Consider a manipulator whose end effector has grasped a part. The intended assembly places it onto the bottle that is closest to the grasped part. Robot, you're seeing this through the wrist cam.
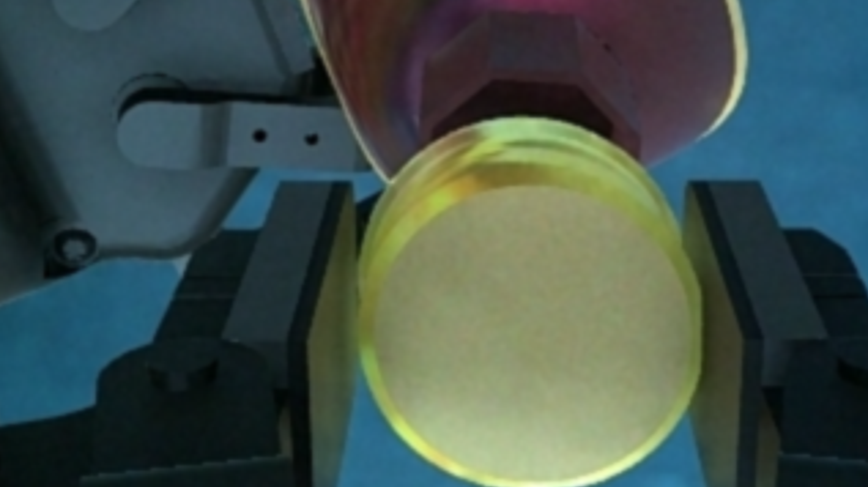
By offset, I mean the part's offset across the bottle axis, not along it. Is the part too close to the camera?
Yes.
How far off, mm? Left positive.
1 mm
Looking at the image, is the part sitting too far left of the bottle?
Yes
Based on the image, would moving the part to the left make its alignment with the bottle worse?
Yes
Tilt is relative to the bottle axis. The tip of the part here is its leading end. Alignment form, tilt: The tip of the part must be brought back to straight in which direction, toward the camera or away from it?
The tip must be brought back 15° toward the camera.
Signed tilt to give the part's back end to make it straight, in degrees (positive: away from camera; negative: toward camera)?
+15°
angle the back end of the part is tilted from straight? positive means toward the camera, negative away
+15°
